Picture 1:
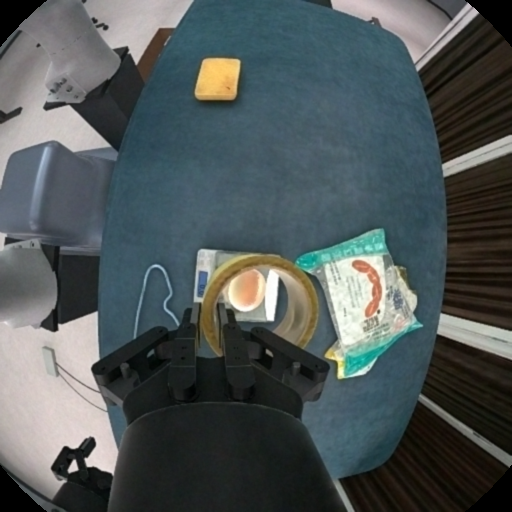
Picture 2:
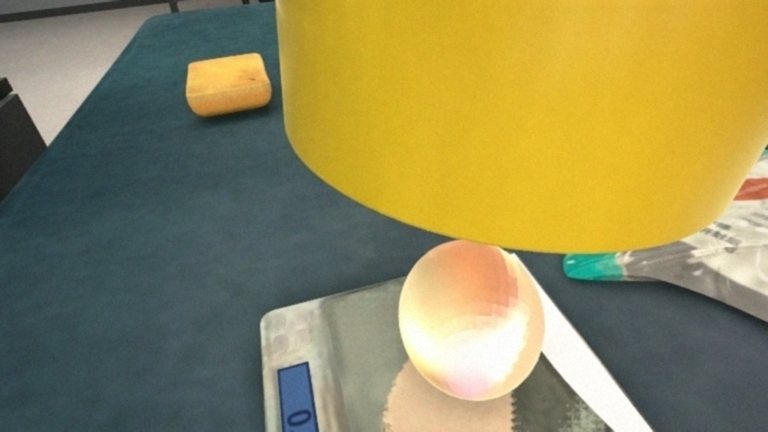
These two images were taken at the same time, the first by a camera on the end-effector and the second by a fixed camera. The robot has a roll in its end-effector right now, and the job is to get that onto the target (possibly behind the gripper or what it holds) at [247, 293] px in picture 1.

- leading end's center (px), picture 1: [251, 303]
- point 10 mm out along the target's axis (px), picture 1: [248, 294]
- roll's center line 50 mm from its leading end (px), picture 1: [263, 316]
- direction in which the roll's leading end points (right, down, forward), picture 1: [-0.21, -0.02, 0.98]
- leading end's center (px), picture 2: [494, 121]
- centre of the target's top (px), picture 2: [472, 265]
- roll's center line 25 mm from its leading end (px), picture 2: [518, 12]
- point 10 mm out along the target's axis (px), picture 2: [474, 241]
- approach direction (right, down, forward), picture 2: [0.06, 0.81, 0.59]
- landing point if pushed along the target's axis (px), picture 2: [481, 270]
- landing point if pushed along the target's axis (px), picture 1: [248, 295]
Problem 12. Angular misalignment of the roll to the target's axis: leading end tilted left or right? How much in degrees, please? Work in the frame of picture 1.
left, 7°
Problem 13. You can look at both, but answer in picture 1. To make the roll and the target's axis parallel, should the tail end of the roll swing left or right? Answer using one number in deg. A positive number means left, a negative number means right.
+7
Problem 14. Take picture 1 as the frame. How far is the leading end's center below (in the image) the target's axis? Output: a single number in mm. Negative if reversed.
+3.3
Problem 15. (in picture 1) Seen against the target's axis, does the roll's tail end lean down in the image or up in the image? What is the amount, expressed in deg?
down, 2°
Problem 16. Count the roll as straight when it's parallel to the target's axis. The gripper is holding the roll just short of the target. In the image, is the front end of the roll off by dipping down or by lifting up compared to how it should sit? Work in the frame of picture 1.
up
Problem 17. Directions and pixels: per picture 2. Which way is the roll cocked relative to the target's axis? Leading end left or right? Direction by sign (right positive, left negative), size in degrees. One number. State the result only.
-7
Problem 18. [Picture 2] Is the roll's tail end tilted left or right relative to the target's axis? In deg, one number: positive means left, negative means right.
-7
